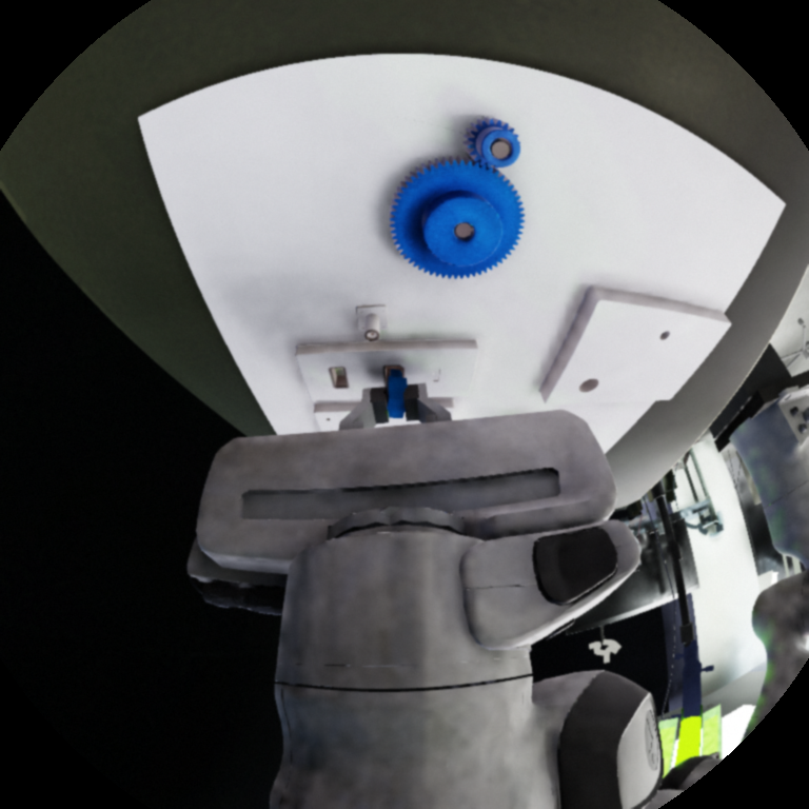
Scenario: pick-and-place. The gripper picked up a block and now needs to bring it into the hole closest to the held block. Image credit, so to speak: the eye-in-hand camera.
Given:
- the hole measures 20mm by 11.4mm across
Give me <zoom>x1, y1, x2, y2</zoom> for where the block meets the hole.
<zoom>340, 310, 450, 420</zoom>
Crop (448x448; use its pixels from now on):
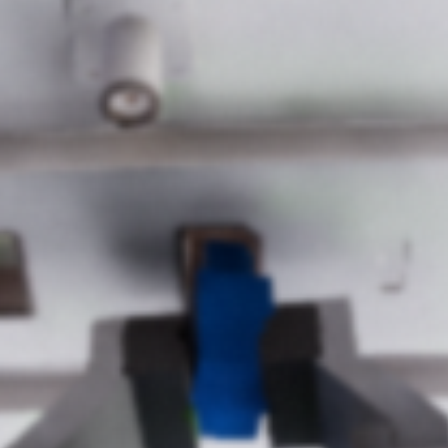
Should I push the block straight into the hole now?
Not yet. Twist the block 11 degrees counterclockwise, as seen from its tail end. Then push it straight in.
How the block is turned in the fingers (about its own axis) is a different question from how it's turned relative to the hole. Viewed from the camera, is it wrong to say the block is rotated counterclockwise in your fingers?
Yes
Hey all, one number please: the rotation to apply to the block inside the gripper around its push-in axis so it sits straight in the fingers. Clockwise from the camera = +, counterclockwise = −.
-15°
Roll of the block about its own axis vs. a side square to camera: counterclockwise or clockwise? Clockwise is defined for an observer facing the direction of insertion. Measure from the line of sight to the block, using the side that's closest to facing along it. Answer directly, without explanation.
clockwise
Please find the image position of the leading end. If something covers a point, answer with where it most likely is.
[221, 273]
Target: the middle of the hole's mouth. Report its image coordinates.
[221, 269]
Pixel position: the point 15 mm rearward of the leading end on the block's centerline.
[225, 346]
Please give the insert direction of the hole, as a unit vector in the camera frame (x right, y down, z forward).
[-0.04, -0.82, 0.57]
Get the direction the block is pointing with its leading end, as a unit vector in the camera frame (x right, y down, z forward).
[-0.06, -0.82, 0.57]
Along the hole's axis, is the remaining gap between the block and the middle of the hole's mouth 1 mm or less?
yes
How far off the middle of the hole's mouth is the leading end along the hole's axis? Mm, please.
0.5 mm
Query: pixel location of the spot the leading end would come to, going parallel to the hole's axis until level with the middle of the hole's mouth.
[221, 271]
